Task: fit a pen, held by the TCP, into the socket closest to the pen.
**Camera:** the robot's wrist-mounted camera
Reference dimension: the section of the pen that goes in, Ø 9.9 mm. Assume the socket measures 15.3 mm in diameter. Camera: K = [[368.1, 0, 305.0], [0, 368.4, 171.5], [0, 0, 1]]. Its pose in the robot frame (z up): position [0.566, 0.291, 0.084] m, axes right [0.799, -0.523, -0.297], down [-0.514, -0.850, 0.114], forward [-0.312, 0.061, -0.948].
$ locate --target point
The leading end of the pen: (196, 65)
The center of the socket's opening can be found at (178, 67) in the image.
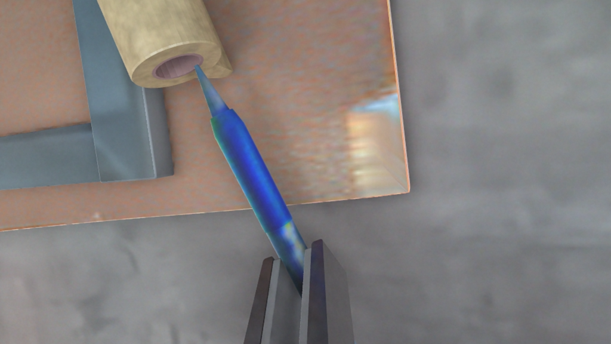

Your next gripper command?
Swing the pen's rear end 4° left and 7° toward the camera, pivoting on its leading end. Shift the pen 5.6 mm left. Then guide it straight in.
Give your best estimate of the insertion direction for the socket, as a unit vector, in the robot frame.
[0.15, 0.99, 0.00]
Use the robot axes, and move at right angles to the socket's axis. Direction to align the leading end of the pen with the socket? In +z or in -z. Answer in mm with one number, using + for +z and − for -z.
4.1
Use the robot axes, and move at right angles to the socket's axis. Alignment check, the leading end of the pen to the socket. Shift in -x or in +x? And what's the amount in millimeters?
-x, 4.1 mm
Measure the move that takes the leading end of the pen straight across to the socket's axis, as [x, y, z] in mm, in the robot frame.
[-4.1, 0.6, 4.1]
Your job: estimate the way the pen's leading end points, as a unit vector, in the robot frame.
[0.14, 0.98, 0.14]
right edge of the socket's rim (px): (200, 59)
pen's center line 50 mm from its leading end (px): (262, 193)
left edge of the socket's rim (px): (156, 74)
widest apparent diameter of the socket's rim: 47 px
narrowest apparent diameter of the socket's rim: 18 px
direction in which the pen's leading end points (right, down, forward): [-0.44, -0.89, -0.12]
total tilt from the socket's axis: 8°
